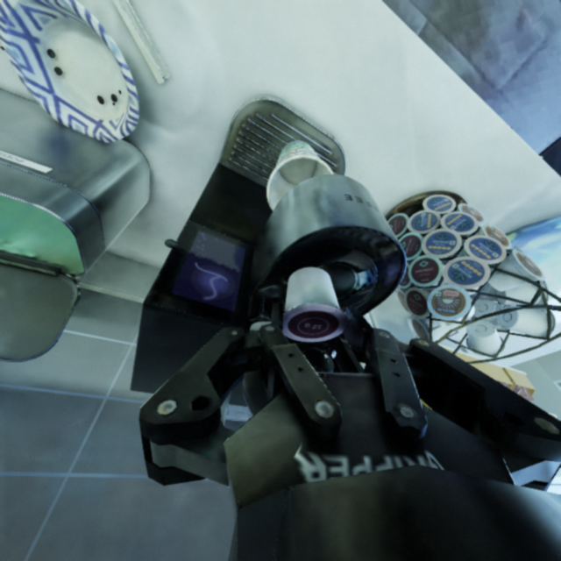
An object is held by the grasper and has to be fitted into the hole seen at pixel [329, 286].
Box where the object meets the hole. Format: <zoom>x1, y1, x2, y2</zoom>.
<zoom>210, 180, 420, 390</zoom>
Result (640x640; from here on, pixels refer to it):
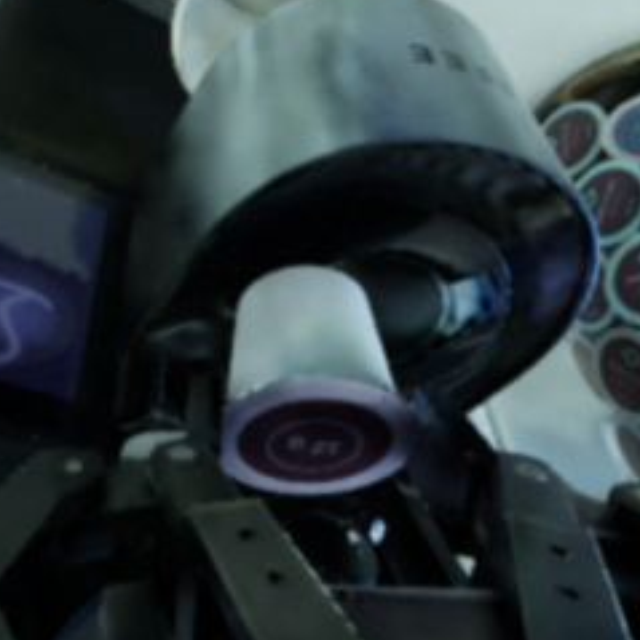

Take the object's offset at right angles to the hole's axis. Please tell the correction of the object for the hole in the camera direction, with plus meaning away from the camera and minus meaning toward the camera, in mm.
+14.2 mm

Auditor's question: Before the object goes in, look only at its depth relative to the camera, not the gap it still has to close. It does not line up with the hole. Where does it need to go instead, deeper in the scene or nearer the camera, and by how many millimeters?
Deeper in the scene, 14.2 mm

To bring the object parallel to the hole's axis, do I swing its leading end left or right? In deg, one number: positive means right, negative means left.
-1
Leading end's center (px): [301, 311]
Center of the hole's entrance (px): [363, 324]
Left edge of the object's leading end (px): [238, 320]
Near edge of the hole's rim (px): [355, 259]
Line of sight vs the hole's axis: 49 degrees
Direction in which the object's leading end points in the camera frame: [0.02, -0.72, 0.69]
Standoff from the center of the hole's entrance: 3.8 mm
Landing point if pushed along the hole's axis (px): [300, 301]
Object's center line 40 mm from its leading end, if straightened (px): [316, 429]
